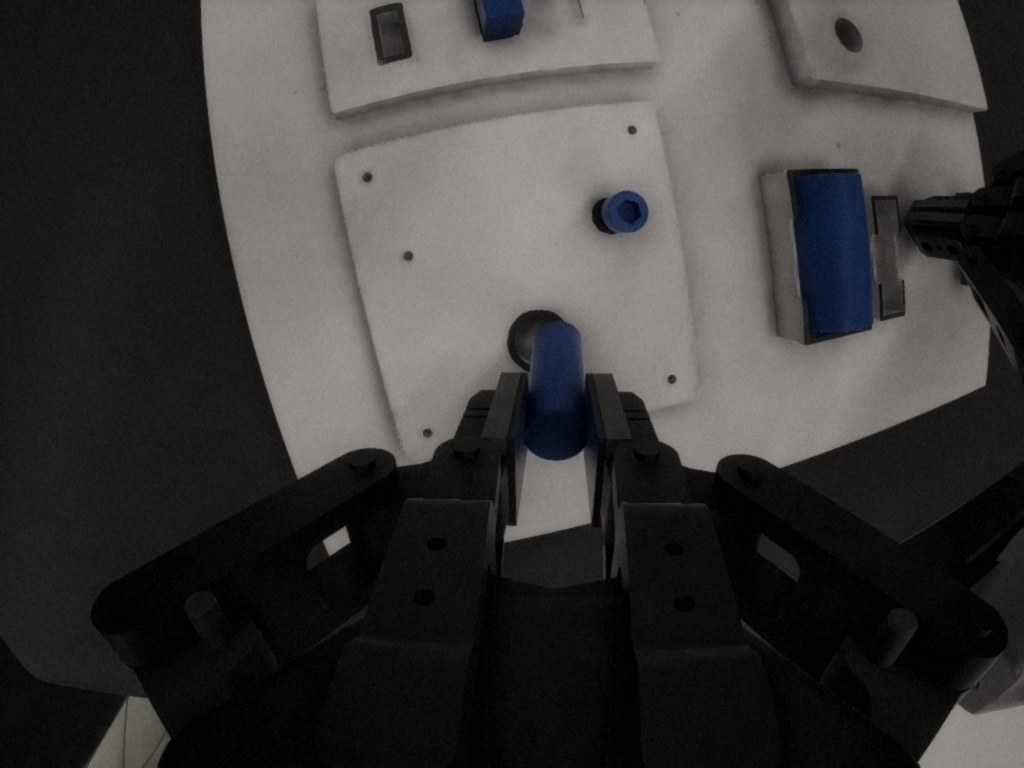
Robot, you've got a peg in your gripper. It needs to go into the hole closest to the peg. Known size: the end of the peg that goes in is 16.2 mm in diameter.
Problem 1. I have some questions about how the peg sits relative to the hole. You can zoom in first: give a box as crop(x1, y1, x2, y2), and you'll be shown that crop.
crop(440, 240, 650, 450)
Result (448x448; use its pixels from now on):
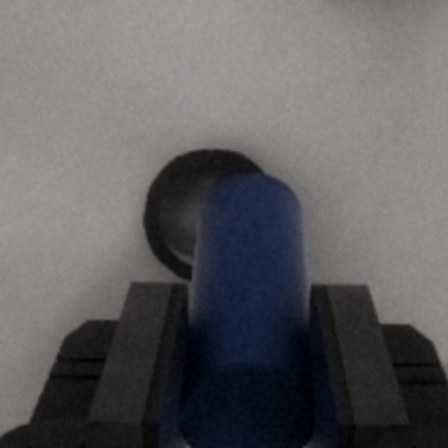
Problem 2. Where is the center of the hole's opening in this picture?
x=213, y=217
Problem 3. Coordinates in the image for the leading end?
x=250, y=217
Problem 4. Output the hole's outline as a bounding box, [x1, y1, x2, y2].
[159, 165, 265, 270]
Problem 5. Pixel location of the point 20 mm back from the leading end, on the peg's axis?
x=249, y=284
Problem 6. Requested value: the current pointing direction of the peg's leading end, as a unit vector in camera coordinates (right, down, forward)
[0.09, -0.54, 0.84]
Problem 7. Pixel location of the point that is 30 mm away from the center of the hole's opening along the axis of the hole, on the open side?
x=244, y=258
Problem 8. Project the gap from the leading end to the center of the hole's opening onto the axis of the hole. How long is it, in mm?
Can't tell exactly when looking along the axis: probably 0 to 15 mm. A look from the side would settle it.
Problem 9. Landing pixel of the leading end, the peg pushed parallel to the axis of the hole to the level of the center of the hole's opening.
x=246, y=213
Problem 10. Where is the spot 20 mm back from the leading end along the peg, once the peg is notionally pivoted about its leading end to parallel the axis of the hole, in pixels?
x=276, y=244
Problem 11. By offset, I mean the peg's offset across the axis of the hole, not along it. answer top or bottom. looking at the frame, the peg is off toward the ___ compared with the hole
top
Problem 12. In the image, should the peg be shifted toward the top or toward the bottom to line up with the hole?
Toward the bottom
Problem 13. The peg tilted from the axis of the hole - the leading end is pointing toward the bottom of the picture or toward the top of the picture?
Up
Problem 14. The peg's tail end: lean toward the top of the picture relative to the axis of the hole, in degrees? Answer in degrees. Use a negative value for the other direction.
-17
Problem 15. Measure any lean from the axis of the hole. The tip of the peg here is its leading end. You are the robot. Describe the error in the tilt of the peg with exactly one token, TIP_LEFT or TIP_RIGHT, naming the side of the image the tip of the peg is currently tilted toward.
TIP_RIGHT
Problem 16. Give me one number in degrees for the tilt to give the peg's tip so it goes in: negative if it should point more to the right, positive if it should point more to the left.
+10°
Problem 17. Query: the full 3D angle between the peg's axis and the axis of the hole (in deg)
20 degrees
